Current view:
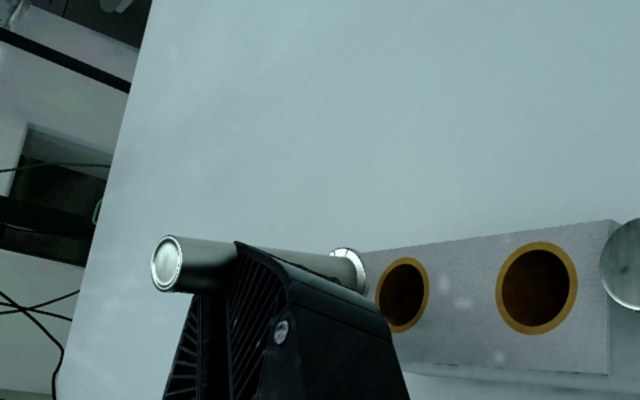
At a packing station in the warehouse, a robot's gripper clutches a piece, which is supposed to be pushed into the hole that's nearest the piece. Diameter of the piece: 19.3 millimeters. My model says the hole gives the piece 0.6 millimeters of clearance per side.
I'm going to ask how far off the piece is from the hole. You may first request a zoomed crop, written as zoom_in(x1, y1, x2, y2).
zoom_in(140, 20, 520, 400)
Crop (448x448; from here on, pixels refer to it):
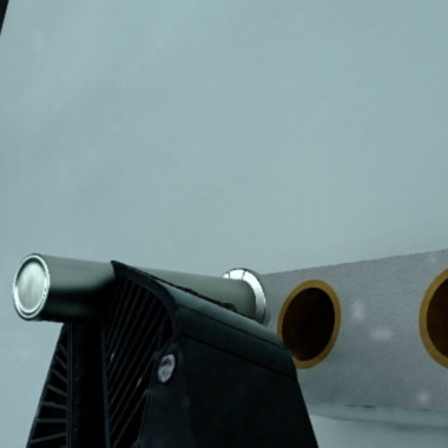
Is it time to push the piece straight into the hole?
Not yet. Tilt the piece's tail end 7° up in the image and 11° away from the camera, pivoting on its leading end. Then guide it straight in.
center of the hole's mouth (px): (307, 323)
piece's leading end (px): (244, 306)
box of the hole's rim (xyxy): [281, 287, 334, 361]
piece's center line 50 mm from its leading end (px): (86, 292)
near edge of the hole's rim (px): (333, 331)
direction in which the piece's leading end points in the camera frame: [0.70, 0.15, 0.70]
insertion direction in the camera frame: [0.78, 0.29, 0.55]
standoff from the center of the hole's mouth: 23 mm
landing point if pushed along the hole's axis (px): (308, 324)
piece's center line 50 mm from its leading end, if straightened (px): (72, 256)
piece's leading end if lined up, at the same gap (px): (243, 305)
